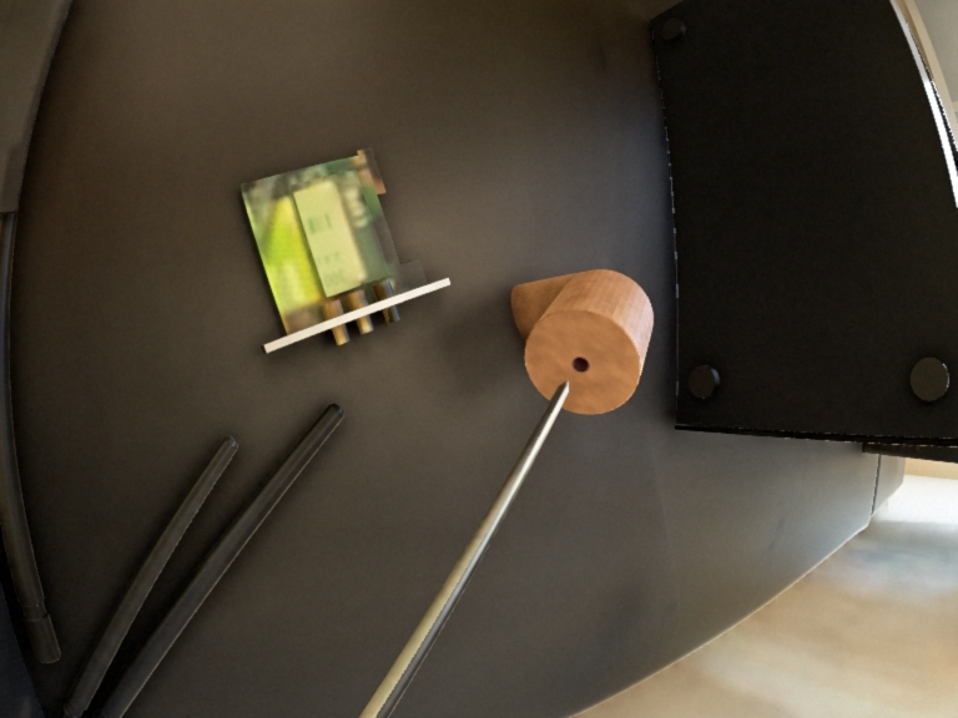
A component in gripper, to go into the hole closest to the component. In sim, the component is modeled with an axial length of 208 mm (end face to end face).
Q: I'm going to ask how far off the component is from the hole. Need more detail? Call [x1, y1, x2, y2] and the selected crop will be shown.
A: [530, 330, 660, 460]
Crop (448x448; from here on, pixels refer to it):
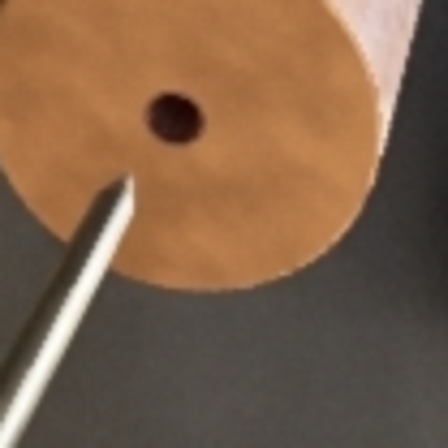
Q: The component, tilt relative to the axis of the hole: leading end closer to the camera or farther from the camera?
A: Farther
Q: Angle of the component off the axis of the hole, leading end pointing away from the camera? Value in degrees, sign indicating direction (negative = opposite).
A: 4
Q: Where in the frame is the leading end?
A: x=126, y=178
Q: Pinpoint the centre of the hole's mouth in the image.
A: x=174, y=119
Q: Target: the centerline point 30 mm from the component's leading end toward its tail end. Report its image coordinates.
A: x=42, y=338
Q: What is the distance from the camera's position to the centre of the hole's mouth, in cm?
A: 17.9 cm
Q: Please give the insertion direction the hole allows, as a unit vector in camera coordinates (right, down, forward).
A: [0.40, -0.46, 0.79]
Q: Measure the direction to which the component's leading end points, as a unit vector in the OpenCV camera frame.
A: [0.38, -0.41, 0.83]
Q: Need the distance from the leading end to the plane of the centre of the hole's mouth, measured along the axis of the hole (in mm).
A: 12.9 mm
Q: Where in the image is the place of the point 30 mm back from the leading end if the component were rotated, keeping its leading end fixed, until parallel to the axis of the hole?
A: x=32, y=356
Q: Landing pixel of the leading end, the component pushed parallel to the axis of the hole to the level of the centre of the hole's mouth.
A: x=158, y=116
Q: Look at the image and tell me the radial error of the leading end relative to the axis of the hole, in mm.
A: 1.7 mm
